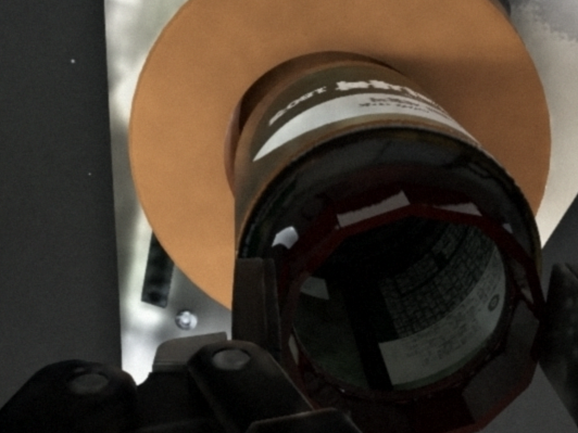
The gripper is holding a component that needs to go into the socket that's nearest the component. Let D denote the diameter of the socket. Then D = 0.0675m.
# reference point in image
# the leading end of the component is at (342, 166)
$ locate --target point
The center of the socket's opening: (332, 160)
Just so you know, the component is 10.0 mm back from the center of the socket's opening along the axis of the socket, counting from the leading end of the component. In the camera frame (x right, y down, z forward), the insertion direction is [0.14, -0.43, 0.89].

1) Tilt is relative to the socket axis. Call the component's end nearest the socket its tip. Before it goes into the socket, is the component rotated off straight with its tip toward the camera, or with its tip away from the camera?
It's rotated with its tip away from the camera.
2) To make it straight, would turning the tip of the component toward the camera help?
Yes
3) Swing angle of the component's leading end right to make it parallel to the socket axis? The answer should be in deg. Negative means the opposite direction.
9
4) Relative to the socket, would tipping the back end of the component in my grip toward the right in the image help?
No
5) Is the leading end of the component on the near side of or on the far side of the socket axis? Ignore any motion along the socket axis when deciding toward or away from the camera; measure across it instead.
Near side
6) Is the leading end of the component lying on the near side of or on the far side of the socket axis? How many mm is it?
2 mm to the near side
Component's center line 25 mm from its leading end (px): (352, 191)
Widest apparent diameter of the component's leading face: 207 px
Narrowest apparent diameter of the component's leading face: 195 px
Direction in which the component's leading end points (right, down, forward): [-0.02, -0.35, 0.94]
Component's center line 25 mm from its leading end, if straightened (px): (337, 199)
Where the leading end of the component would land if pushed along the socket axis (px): (343, 155)
